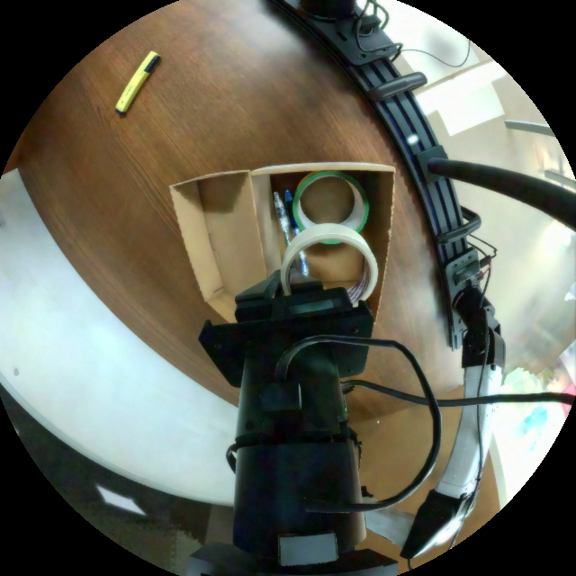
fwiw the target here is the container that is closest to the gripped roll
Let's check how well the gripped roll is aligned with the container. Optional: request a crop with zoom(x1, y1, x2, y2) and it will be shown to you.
zoom(180, 110, 500, 430)
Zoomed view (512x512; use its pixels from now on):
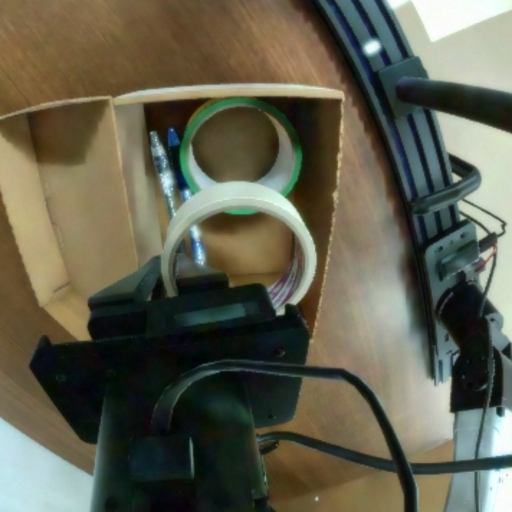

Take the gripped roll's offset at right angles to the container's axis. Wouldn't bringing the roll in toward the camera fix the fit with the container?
Yes

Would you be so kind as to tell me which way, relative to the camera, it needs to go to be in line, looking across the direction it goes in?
Toward the camera

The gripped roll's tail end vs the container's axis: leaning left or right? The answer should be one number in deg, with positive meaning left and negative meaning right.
0.1

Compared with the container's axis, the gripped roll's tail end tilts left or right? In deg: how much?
left, 0.1 deg

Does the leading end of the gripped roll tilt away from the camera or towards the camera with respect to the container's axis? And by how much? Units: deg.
towards, 1.6 deg

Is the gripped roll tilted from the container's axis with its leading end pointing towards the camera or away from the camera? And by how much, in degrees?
towards, 1.6 deg

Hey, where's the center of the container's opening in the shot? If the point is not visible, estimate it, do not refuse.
[234, 240]

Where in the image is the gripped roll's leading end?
[236, 249]

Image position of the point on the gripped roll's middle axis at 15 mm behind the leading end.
[238, 262]

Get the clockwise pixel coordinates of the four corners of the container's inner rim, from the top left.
[112, 106], [340, 98], [311, 337], [153, 343]

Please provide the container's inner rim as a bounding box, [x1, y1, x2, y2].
[112, 98, 340, 343]

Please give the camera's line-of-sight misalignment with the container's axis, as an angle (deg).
27.9 deg

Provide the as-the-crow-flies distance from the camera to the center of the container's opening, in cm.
22.1 cm

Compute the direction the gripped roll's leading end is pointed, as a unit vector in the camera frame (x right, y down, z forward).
[0.07, -0.60, 0.80]

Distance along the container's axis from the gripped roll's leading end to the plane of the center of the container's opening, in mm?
8.9 mm

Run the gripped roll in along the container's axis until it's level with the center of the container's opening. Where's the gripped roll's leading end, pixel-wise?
[235, 242]
